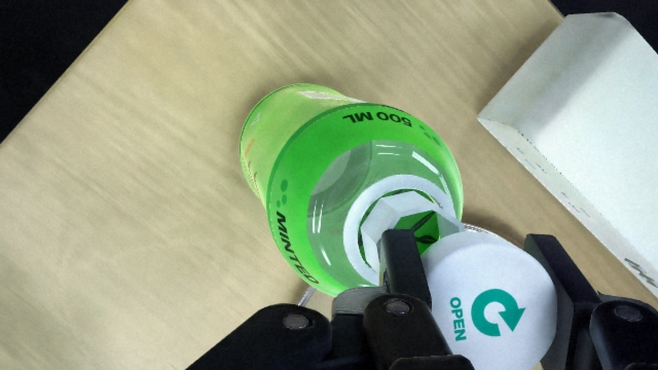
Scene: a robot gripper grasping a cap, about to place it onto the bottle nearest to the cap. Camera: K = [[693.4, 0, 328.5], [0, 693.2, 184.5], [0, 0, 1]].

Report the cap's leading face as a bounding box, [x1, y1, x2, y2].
[406, 231, 533, 356]
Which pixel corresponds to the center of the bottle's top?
(423,252)
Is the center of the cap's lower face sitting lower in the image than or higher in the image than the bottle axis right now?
lower
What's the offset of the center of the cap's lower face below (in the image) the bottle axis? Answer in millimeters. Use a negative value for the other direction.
7
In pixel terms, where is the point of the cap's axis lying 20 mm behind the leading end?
(488,312)
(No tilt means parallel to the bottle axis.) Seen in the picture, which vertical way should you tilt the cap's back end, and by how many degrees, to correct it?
Down, 9°
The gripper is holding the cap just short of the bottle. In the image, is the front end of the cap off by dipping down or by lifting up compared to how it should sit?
down
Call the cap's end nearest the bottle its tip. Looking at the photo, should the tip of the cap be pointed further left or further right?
It should be pointed further left.
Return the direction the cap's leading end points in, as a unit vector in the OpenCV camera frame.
[0.01, -0.03, 1.00]
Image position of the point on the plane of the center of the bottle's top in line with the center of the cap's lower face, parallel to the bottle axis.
(449,276)
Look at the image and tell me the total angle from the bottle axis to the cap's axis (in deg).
14°
